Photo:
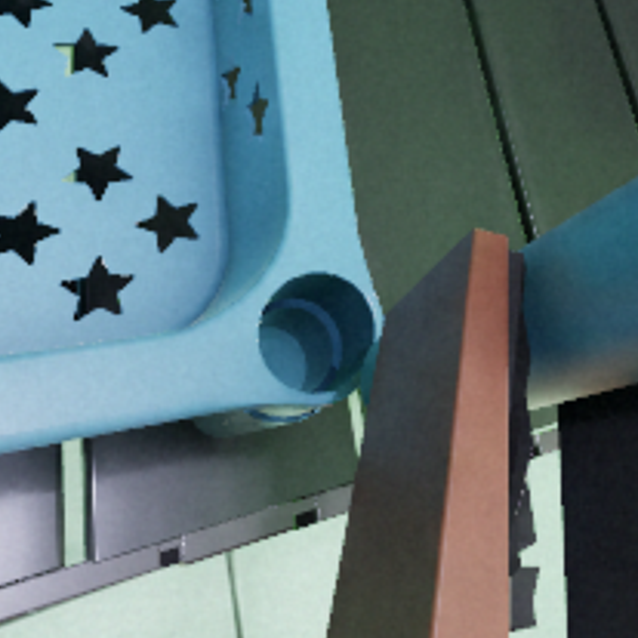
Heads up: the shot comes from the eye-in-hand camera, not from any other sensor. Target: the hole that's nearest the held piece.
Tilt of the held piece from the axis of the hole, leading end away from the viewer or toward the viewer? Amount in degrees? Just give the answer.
0 degrees

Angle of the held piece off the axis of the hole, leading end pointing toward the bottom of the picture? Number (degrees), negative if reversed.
-1

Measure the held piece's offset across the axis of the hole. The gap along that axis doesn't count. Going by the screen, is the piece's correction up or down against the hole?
The correction is up on the screen.

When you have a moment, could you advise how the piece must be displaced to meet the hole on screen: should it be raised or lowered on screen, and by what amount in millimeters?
Raised, 14.4 mm

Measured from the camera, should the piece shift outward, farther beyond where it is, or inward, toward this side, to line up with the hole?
Inward

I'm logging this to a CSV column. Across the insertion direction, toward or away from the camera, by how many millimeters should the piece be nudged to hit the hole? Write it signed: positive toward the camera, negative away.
7.9
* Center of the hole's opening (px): (319, 330)
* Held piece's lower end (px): (409, 381)
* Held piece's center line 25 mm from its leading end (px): (478, 351)
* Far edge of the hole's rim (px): (369, 303)
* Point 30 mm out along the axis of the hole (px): (385, 282)
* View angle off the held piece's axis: 24 degrees
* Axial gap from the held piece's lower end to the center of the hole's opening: 4.8 mm
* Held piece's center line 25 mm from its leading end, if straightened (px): (476, 350)
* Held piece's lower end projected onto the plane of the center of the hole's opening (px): (397, 386)
